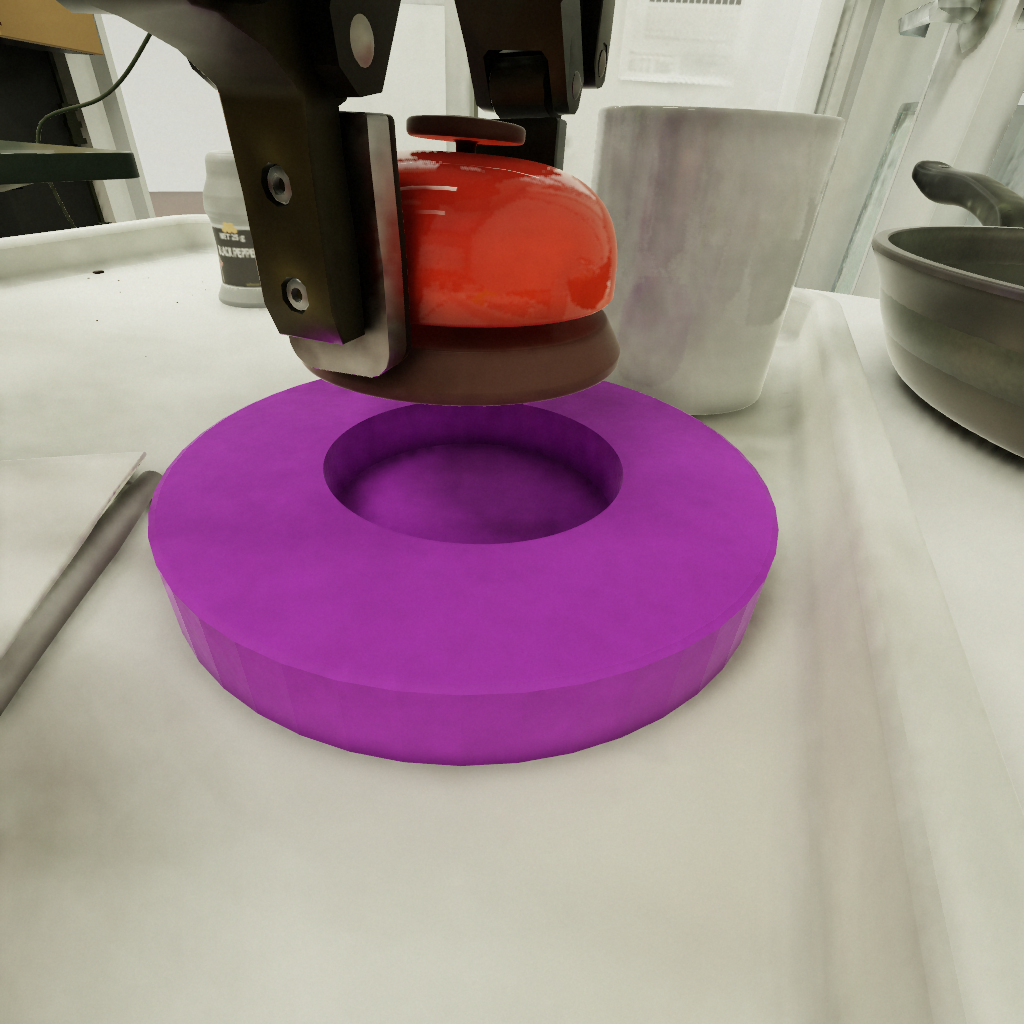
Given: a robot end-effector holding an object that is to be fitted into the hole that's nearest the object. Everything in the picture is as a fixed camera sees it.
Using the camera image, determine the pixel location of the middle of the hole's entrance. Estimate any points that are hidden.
[475, 457]
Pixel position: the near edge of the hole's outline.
[476, 546]
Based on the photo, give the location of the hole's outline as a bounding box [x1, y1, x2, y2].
[323, 399, 622, 543]
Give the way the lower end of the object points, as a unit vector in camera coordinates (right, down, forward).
[-0.04, 0.84, 0.54]
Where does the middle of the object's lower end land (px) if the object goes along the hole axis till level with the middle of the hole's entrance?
[462, 447]
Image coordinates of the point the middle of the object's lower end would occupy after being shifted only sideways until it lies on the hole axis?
[476, 358]
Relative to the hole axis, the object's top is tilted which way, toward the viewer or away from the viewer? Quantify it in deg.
1° away
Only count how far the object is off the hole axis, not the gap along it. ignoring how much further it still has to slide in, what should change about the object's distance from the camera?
make it closer
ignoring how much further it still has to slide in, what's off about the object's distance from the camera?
it's too far
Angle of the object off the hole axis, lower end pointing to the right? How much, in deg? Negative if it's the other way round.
0
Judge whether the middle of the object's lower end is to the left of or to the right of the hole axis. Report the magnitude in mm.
3.4 mm left
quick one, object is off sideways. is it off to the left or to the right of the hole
to the left
